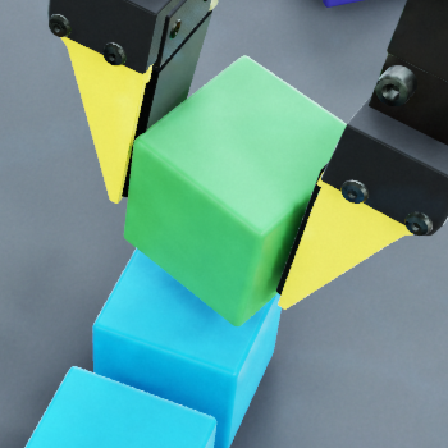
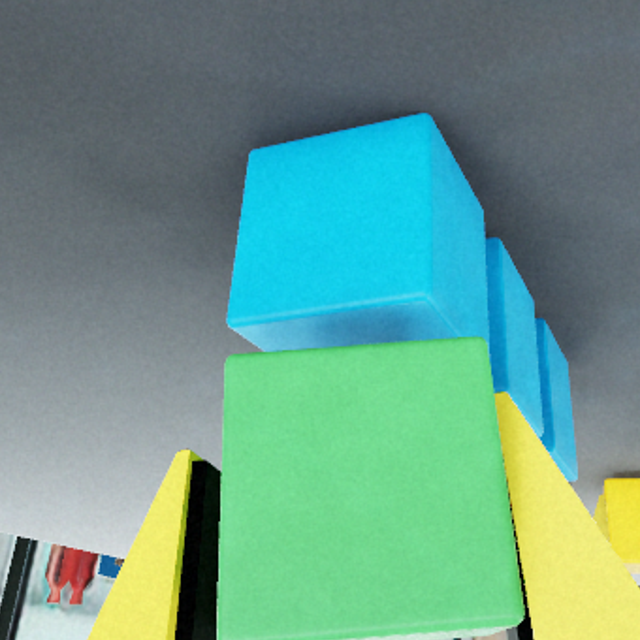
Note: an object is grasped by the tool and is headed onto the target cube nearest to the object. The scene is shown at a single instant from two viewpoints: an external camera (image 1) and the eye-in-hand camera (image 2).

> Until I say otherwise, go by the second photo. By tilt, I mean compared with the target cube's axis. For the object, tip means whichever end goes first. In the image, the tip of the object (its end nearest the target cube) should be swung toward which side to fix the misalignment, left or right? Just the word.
right
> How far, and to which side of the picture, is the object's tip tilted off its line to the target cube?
5° to the left
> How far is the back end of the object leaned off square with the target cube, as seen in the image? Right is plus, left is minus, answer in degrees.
5°
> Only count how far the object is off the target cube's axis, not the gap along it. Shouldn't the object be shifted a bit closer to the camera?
No
